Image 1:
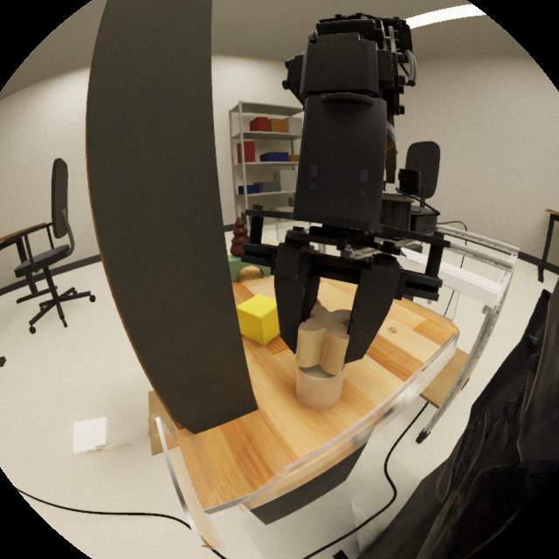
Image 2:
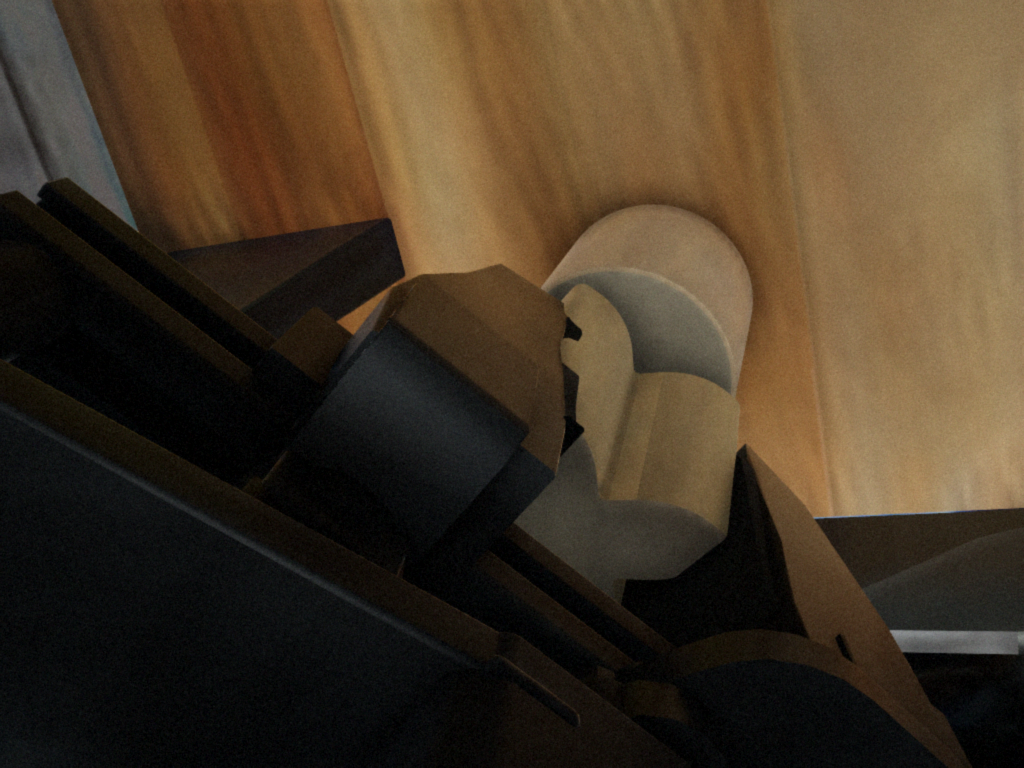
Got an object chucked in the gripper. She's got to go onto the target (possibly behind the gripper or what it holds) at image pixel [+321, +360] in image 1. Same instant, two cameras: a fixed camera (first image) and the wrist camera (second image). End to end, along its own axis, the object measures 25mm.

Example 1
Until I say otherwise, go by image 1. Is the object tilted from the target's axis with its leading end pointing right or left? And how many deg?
4° left
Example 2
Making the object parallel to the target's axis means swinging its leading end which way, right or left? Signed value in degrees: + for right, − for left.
4
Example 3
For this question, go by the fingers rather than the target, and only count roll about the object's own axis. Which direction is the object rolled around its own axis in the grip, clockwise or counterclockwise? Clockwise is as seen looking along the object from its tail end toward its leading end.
counterclockwise
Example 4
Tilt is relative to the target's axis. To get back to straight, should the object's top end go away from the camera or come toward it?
Away
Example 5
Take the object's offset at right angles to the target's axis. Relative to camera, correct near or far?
Far
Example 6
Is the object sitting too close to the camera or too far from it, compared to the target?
Too close
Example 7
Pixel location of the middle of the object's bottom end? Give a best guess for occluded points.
[321, 355]
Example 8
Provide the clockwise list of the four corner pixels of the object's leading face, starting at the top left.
[306, 337], [345, 345], [339, 376], [294, 365]
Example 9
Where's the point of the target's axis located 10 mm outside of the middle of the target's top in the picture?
[322, 347]
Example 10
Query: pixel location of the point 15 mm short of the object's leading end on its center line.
[325, 335]
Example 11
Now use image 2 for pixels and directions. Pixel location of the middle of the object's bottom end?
[599, 409]
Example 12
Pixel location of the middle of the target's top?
[617, 378]
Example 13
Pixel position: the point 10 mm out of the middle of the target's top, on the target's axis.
[601, 413]
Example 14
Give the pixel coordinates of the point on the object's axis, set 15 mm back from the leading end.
[577, 480]
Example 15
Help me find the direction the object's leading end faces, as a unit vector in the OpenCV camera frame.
[0.23, -0.49, 0.84]
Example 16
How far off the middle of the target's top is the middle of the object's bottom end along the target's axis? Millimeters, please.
5.8 mm
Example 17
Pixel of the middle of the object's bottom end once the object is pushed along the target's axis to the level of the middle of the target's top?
[609, 388]
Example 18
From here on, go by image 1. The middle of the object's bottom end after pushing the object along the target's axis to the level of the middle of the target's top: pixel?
[320, 362]
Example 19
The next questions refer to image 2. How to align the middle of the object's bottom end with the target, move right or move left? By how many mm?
0.4 mm right
